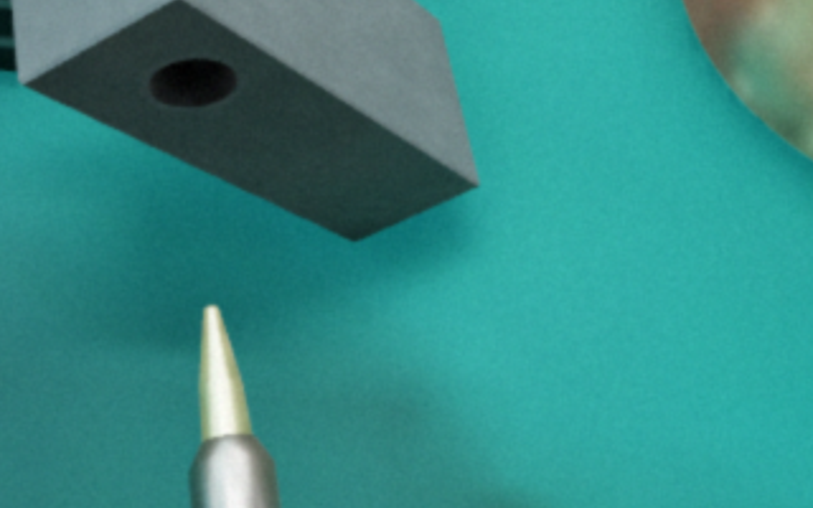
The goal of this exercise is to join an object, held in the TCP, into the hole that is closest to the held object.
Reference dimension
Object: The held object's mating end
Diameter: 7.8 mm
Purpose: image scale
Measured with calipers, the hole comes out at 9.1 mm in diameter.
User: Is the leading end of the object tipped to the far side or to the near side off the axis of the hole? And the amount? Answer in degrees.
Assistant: 1° to the far side
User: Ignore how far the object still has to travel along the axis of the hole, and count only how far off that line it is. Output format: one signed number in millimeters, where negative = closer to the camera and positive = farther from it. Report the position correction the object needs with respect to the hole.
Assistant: 2
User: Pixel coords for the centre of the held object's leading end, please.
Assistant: [210, 305]
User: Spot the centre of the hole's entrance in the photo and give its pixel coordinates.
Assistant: [193, 83]
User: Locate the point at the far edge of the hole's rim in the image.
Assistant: [196, 106]
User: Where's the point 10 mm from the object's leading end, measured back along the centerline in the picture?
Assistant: [223, 404]
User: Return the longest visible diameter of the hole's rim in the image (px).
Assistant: 90
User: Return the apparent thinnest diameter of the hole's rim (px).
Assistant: 48
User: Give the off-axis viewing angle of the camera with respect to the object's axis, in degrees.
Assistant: 66
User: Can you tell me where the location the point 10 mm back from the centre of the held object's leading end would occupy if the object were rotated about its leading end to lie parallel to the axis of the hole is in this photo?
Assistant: [224, 404]
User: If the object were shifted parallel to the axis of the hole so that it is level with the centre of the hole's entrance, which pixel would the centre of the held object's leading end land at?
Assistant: [177, 73]
